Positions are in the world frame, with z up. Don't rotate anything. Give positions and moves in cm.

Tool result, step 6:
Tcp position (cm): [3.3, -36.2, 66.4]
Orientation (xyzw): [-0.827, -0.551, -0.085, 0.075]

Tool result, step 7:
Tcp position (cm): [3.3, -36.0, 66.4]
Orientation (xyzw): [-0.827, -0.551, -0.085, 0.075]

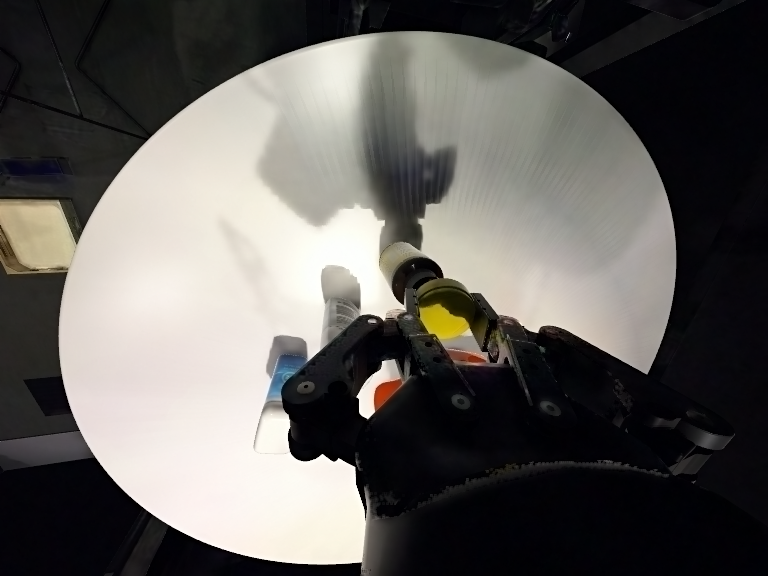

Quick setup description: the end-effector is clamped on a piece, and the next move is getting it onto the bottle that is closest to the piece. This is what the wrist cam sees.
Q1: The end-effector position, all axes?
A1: [3.3, -36.0, 66.4]
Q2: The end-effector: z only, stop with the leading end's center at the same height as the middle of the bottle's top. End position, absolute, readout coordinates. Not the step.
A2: [3.3, -36.0, 63.0]
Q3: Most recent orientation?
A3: [-0.827, -0.551, -0.085, 0.075]
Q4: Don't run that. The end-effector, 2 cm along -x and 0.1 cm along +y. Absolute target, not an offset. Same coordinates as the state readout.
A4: [1.3, -35.9, 66.4]
